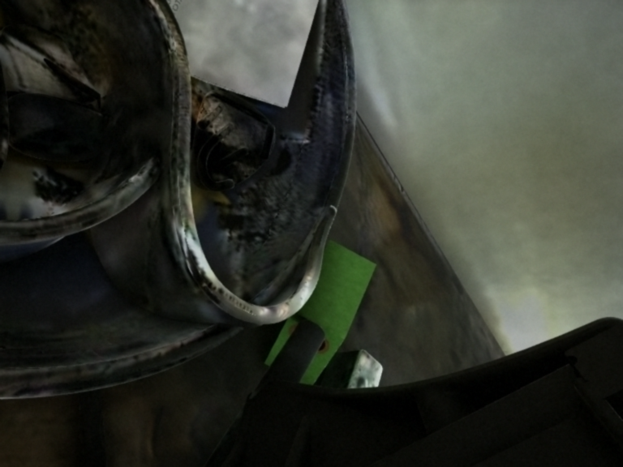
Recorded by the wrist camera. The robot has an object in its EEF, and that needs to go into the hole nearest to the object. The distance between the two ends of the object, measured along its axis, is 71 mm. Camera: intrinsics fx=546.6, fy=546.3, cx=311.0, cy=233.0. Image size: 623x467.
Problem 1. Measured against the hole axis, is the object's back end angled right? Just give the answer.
no

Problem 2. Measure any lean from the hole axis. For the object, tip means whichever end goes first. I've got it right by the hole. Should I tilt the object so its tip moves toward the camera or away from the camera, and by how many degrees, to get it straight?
Tip away from the camera, 4.4°

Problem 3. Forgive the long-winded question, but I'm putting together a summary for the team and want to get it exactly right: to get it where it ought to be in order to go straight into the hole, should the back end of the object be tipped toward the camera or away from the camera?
Toward

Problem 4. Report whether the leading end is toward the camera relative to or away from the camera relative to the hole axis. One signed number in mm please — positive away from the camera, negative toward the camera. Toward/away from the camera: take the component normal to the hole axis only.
-9.3
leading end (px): [313, 327]
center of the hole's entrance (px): [308, 338]
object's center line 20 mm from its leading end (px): [288, 369]
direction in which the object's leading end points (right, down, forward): [0.45, -0.61, 0.66]
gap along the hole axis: 1.3 mm
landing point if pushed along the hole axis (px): [314, 325]
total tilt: 6.3°
